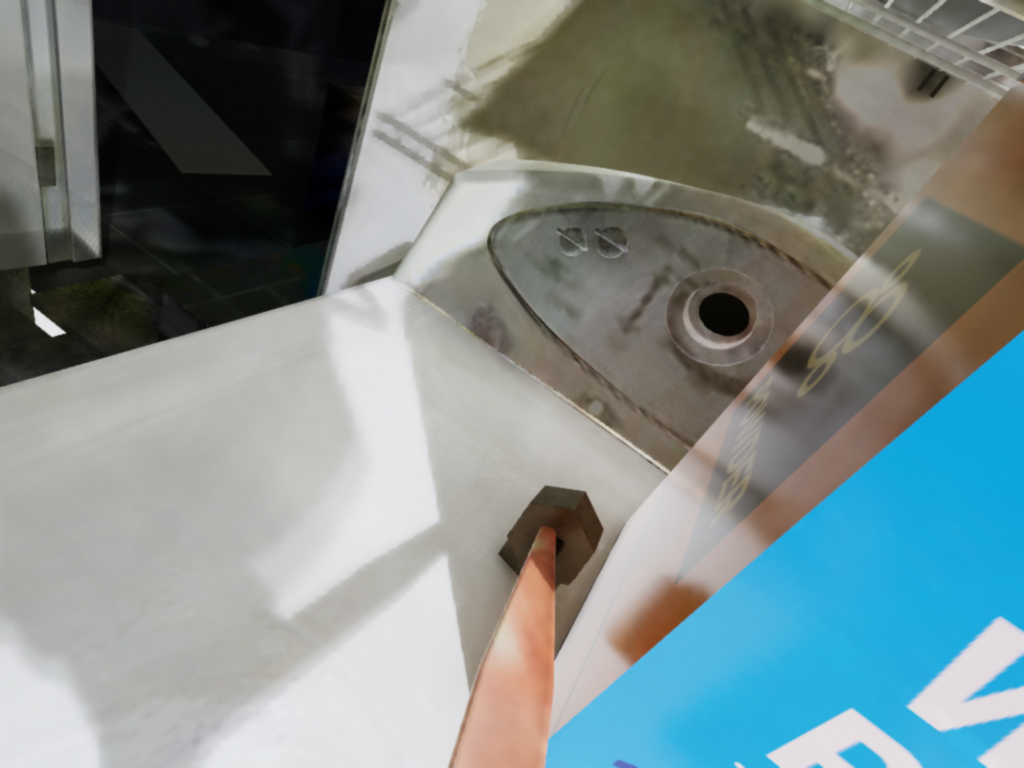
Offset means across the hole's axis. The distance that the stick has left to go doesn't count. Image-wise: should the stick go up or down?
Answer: Down
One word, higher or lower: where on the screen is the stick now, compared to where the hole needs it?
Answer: higher
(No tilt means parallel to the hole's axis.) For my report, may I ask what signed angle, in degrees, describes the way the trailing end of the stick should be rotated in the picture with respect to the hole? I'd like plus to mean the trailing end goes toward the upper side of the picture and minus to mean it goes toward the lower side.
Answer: +3°
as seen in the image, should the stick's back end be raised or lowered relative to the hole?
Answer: it should be raised.
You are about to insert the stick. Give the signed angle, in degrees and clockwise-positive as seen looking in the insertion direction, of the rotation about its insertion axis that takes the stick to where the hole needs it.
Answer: +15°
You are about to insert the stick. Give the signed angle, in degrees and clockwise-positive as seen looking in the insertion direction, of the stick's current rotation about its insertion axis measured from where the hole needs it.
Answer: -15°
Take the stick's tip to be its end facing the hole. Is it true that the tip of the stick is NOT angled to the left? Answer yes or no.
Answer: no
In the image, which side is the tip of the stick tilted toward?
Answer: Left
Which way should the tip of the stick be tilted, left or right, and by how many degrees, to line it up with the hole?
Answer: Right, 8 degrees
